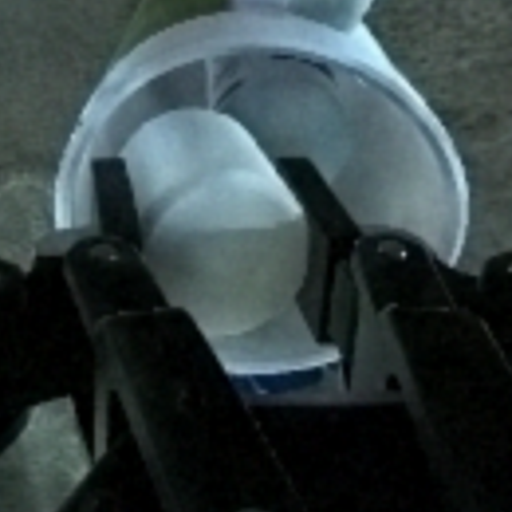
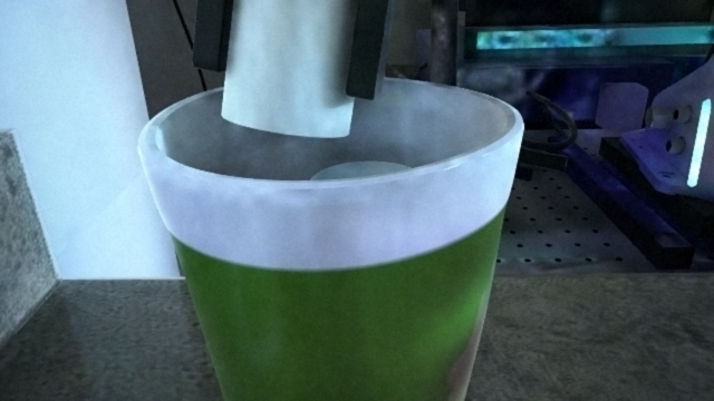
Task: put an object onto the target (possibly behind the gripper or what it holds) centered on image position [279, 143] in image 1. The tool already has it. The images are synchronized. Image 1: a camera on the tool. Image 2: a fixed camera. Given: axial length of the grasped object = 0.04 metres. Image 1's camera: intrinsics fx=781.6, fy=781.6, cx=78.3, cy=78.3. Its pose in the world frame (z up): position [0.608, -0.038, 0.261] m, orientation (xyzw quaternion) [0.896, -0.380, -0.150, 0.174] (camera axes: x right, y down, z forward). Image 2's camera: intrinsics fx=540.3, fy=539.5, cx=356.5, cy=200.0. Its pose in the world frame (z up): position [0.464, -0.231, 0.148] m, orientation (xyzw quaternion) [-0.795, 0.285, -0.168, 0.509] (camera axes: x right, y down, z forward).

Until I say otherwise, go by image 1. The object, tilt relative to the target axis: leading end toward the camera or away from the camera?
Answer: Away
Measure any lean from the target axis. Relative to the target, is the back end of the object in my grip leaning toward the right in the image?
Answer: Yes
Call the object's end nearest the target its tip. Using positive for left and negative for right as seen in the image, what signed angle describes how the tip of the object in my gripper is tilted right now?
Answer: 11°
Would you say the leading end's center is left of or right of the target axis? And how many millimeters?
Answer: 22 mm left
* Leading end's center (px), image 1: (188, 178)
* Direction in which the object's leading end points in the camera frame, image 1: [-0.02, -0.25, 0.97]
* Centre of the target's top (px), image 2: (368, 180)
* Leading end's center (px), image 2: (286, 124)
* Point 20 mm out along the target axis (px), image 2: (367, 112)
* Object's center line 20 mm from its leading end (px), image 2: (296, 49)
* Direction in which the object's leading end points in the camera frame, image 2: [-0.16, 0.95, 0.26]
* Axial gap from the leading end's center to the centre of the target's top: 17 mm
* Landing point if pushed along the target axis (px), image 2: (291, 179)
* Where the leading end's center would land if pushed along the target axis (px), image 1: (189, 142)
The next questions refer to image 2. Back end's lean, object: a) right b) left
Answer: a
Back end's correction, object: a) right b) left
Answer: b
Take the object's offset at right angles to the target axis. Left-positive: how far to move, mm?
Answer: -22 mm
